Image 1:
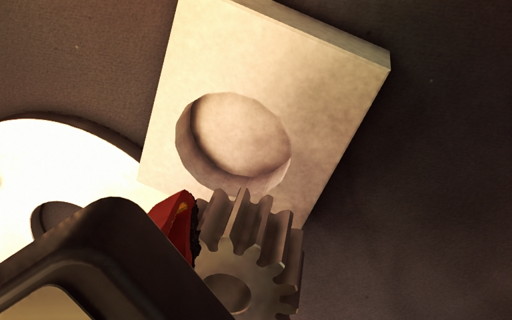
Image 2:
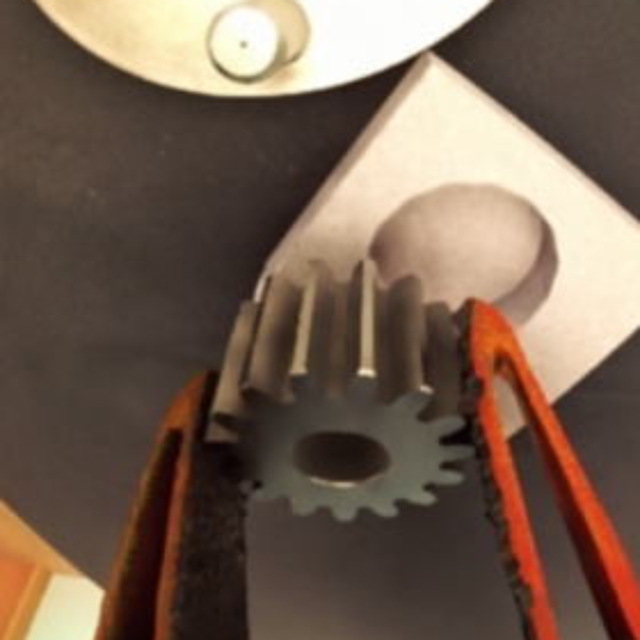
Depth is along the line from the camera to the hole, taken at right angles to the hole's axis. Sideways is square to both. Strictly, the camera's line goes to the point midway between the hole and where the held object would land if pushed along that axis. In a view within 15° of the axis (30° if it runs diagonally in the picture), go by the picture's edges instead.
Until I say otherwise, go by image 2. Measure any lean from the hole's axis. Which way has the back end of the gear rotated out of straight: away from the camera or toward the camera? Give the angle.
Away from the camera, 4°

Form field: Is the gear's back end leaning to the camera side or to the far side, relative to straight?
The back end leans 4° to the far side.

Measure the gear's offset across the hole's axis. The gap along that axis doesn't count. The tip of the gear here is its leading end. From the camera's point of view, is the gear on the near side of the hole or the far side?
The far side.

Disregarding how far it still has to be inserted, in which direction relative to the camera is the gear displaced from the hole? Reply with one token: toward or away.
away

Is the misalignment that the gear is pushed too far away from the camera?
Yes

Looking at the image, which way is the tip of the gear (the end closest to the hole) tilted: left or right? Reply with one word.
left

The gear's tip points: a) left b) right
a

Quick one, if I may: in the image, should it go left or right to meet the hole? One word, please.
right

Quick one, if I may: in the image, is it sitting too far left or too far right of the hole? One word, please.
left

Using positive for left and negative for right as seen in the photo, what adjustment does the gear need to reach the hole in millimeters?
-24.2 mm
